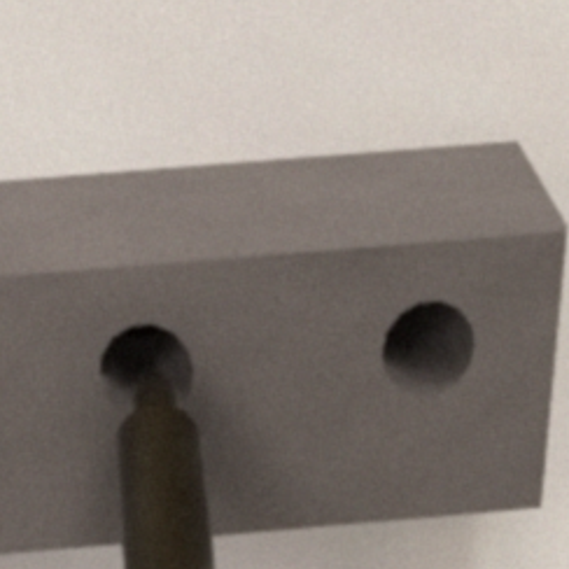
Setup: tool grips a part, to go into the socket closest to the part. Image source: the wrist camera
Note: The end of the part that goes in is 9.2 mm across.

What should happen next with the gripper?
Tilt the part's tail end 10.1° nearer to the camera, pivoting on its leading end. Move the part 0.8 mm to the left and 2.2 mm further from the camera. Then push it straight in.
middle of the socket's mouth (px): (146,372)
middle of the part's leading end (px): (151,357)
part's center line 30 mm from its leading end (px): (166,536)
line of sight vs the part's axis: 33.2°
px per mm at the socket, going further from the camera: 9.0
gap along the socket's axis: 1.3 mm
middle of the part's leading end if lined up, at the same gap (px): (147,377)
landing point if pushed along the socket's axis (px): (150,352)
